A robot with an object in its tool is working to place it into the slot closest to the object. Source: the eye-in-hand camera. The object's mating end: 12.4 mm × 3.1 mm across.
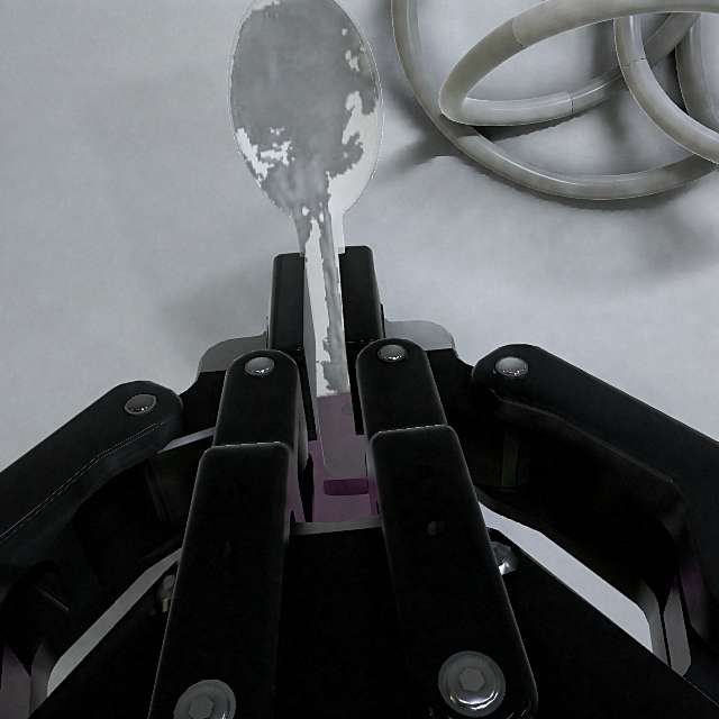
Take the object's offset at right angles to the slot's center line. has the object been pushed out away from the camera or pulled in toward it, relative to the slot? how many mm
pulled in toward the camera, 2 mm
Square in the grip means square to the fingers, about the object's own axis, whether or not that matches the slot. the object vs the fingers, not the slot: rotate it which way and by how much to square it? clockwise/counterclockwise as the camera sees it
counterclockwise, 3°
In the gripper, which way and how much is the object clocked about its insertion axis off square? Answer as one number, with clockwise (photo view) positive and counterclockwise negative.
3°
